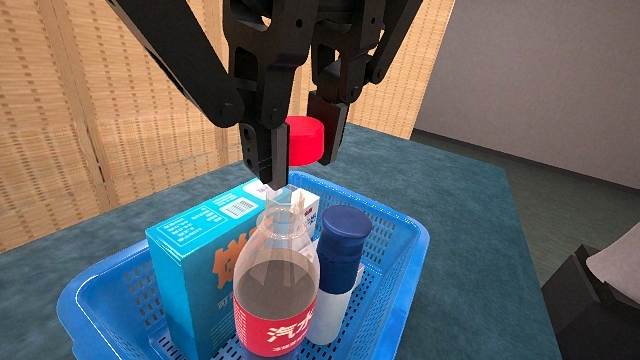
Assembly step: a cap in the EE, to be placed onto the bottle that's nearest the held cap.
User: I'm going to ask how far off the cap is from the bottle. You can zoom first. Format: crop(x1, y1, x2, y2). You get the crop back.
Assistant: crop(220, 130, 350, 260)
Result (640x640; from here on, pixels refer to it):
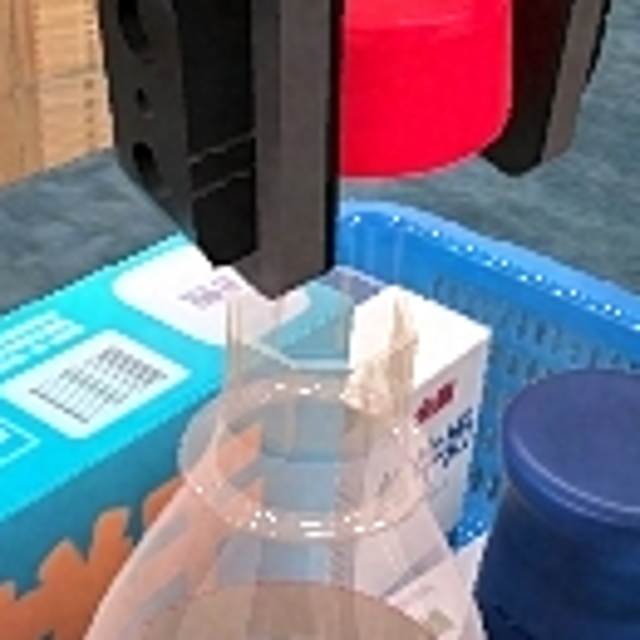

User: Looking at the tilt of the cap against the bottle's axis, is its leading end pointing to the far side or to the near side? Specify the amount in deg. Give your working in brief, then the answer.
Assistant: Leading end at (376, 116)
10 mm back along its center line: (372, 32)
If it were straight, that would be at (385, 30)
The difference has a component of 2.7 px to the near side
At about 3.11 px/mm, that's 2.7 / 3.11 = 0.9 mm
Its top leans asin(0.9 / 10) = 5° that way, so its leading end points to the far side
So: far side, 5 degrees

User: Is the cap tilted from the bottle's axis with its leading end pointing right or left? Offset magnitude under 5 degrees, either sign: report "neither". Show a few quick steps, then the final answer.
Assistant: Leading end at (376, 116)
10 mm back along its center line: (372, 32)
If it were straight, that would be at (385, 30)
The difference has a component of 13.0 px left
At about 9.49 px/mm, that's 13.0 / 9.49 = 1.4 mm
Its top leans asin(1.4 / 10) = 8° that way, so its leading end points right
So: right

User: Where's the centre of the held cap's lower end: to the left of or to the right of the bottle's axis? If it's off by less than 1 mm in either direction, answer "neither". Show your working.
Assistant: Leading end at (376, 116), bottle at (322, 313)
Gap along the axis ≈ 27.2 mm
Pushed straight on, it lands at (353, 322)
Its miss has a component of 31.7 px right
Scale that way ≈ 8.28 px/mm
Offset = 31.7 / 8.28 = 3.8 mm
So: right

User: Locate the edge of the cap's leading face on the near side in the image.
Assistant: (372, 185)

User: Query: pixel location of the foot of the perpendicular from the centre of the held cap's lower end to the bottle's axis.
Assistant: (342, 107)
